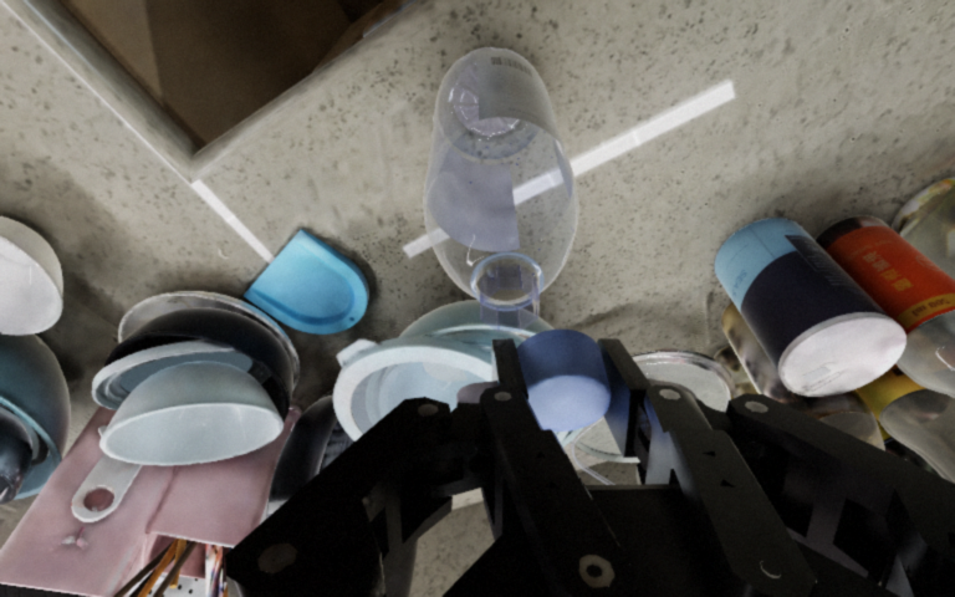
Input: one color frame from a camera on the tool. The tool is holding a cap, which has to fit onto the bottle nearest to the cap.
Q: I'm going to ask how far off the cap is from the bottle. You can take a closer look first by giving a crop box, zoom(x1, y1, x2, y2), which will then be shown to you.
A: zoom(430, 220, 650, 440)
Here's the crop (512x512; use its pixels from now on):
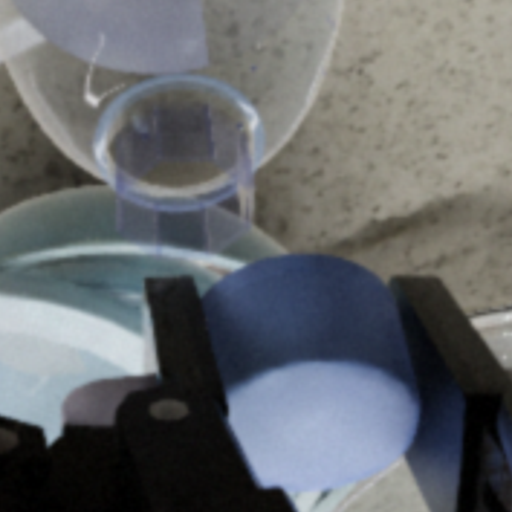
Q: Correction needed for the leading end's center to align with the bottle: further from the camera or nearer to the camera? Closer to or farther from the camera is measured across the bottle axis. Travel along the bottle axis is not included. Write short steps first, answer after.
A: Leading end at [292, 327], bottle at [184, 209]
Gap along the axis ≈ 31.5 mm
Pushed straight on, it lands at [267, 187]
Its miss has a component of 11.0 px nearer to the camera
Scale that way ≈ 4.55 px/mm
Offset = 11.0 / 4.55 = 2.4 mm
Final answer: Further
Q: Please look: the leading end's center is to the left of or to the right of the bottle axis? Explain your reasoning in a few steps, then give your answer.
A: Leading end at [292, 327], bottle at [184, 209]
Gap along the axis ≈ 31.5 mm
Pushed straight on, it lands at [267, 187]
Its miss has a component of 85.1 px to the right
Scale that way ≈ 6.03 px/mm
Offset = 85.1 / 6.03 = 14.1 mm
Final answer: Right
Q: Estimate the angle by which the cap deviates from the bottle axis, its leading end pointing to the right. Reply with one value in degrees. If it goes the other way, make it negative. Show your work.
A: Leading end at [292, 327]
10 mm back along its center line: [302, 381]
If it were straight, that would be at [302, 380]
The difference has a component of 0.1 px to the right
At about 7.32 px/mm, that's 0.1 / 7.32 = 0.0 mm
Its tail end leans asin(0.0 / 10) = 0° that way
Final answer: 0
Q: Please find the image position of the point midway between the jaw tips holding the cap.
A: [286, 337]
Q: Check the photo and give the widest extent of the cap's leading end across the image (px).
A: 210 px
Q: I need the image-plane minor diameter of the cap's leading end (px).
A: 139 px
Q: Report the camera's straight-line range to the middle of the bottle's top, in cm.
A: 19.6 cm
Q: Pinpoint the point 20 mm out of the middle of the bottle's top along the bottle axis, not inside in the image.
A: [192, 294]
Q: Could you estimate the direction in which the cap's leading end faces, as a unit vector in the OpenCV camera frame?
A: [-0.01, -0.65, 0.76]
